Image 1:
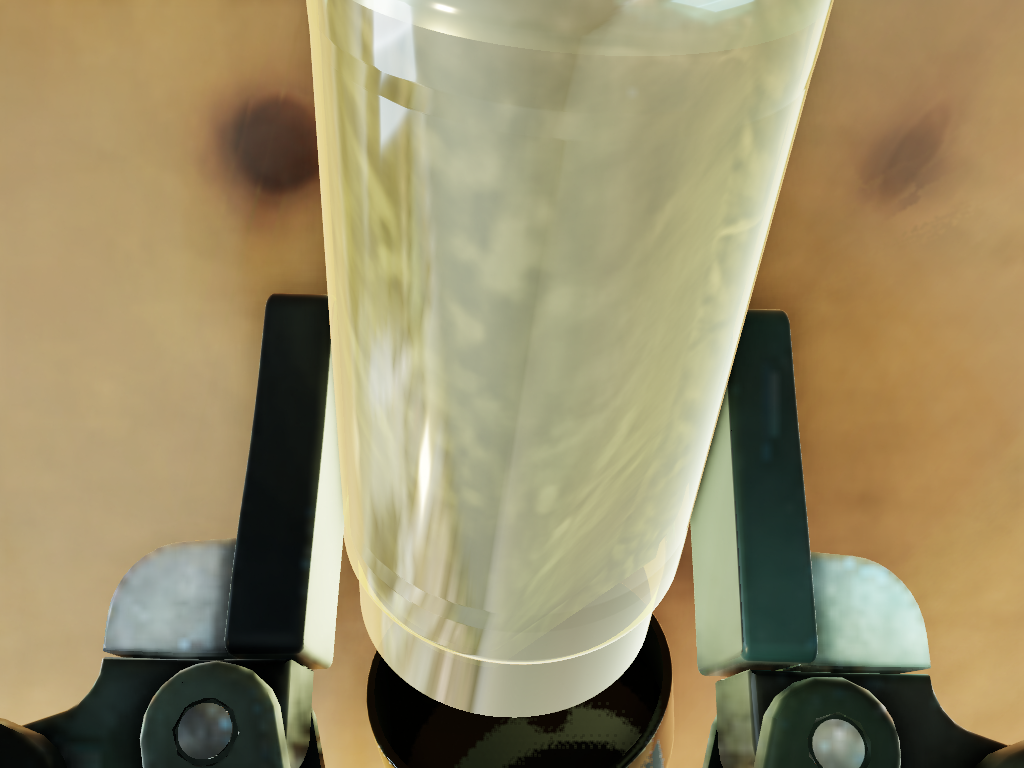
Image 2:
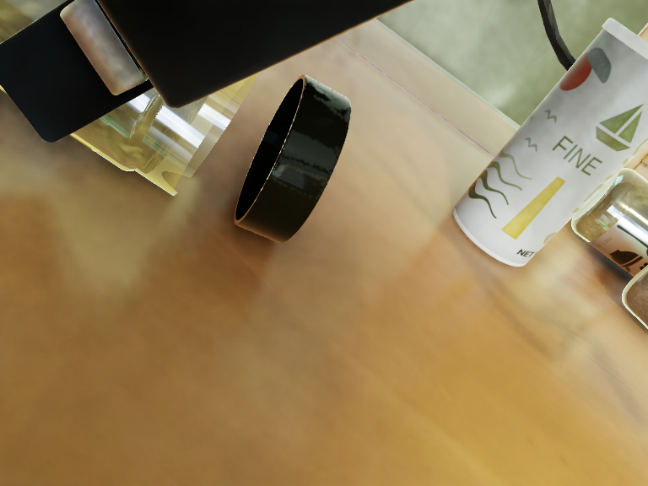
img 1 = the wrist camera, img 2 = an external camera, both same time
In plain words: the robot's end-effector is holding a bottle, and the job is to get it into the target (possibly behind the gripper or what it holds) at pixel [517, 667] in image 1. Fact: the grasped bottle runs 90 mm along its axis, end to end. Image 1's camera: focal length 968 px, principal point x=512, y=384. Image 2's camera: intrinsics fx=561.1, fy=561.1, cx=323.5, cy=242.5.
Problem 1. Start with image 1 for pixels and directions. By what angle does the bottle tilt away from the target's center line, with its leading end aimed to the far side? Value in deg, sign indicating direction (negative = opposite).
7
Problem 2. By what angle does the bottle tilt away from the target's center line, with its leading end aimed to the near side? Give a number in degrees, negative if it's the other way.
-7
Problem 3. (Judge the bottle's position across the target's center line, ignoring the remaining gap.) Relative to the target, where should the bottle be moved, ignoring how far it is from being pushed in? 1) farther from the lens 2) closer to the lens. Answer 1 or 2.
2
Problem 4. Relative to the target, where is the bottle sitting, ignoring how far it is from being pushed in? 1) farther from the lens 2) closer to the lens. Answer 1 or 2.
1
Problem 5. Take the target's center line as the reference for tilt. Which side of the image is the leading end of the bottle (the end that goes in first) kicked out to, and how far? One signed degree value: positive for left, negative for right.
10°
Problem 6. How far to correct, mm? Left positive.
0.6 mm
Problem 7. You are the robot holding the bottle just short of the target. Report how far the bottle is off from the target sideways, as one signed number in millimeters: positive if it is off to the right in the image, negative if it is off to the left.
+0.6 mm
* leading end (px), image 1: x=506, y=585
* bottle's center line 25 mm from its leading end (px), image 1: x=519, y=455
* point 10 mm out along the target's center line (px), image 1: x=508, y=620
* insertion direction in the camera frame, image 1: [0.12, 0.81, 0.57]
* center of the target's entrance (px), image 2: x=267, y=149
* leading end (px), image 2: x=215, y=133
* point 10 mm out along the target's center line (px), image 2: x=233, y=133
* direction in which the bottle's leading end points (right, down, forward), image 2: [0.81, 0.55, 0.18]
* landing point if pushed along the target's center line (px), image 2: x=263, y=156
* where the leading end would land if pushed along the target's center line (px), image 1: x=518, y=652
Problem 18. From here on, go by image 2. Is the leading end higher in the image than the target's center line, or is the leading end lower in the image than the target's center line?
lower
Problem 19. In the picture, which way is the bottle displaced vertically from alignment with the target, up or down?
Down
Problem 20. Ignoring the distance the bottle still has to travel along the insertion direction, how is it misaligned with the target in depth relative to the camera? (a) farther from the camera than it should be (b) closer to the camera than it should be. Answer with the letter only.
a
